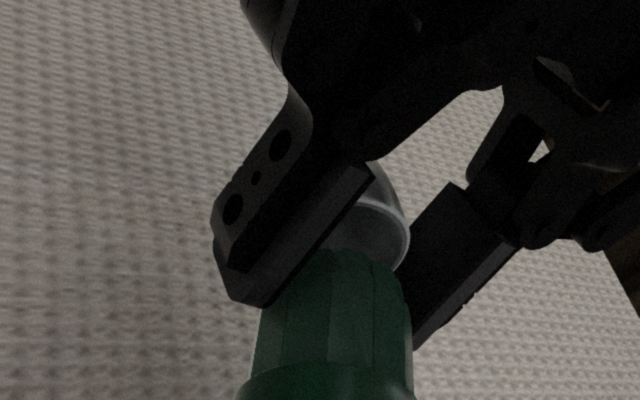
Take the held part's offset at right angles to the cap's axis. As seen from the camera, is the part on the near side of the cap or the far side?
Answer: far
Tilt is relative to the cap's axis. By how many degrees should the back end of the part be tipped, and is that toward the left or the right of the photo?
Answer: 14.1°, toward the right.
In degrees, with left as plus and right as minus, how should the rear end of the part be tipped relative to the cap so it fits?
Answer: -14.1°
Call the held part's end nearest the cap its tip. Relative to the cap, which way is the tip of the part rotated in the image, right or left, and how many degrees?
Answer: Right, 14.1 degrees
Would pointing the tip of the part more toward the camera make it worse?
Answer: No
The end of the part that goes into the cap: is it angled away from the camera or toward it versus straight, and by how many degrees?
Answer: Away from the camera, 8.5°
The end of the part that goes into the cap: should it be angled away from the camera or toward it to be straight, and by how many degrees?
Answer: Toward the camera, 8.5°
